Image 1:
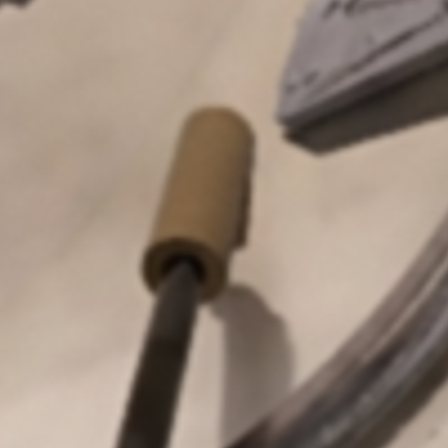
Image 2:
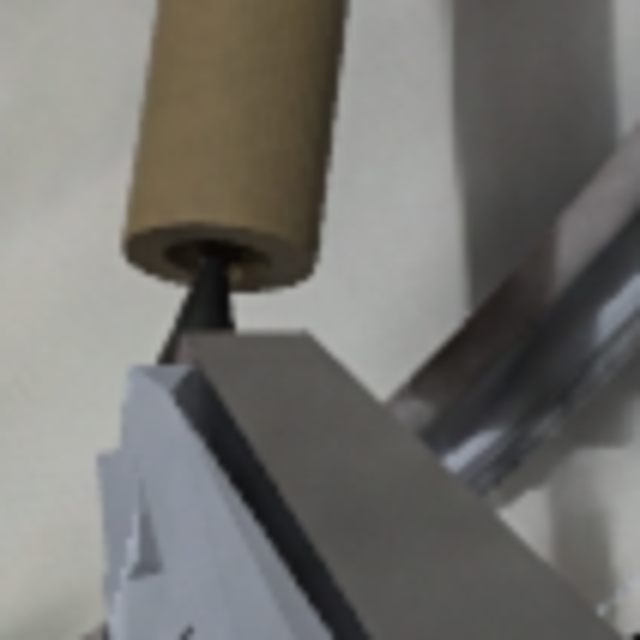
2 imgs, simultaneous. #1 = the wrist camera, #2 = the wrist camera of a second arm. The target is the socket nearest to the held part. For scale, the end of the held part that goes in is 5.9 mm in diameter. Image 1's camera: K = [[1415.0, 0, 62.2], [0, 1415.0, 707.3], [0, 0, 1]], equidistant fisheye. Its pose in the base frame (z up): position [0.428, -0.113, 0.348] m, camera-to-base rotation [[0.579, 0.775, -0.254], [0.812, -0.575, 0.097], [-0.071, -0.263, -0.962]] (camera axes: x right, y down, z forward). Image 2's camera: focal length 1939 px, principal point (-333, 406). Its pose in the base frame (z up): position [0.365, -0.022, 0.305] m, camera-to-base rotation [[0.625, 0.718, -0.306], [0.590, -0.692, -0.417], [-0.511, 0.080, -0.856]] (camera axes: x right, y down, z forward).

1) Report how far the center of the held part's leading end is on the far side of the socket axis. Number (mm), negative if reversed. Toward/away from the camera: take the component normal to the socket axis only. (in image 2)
-2.0
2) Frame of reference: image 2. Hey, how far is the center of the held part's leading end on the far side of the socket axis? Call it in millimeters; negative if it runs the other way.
-2.0
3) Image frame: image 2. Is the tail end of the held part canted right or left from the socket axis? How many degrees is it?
left, 1°
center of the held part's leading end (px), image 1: (186, 266)
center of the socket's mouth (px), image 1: (183, 273)
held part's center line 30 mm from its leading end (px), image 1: (159, 377)
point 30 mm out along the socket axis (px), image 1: (149, 407)
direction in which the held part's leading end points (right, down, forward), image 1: [0.18, -0.70, 0.69]
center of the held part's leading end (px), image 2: (214, 263)
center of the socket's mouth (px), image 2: (217, 259)
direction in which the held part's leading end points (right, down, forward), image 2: [0.23, -0.90, 0.36]
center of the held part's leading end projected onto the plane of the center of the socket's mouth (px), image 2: (216, 248)
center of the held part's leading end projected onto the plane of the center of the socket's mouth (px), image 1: (187, 262)
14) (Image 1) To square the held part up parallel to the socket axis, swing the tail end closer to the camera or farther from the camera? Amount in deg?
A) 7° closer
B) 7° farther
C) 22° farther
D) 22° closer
B
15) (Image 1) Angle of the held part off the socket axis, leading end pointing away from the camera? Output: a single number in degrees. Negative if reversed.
7
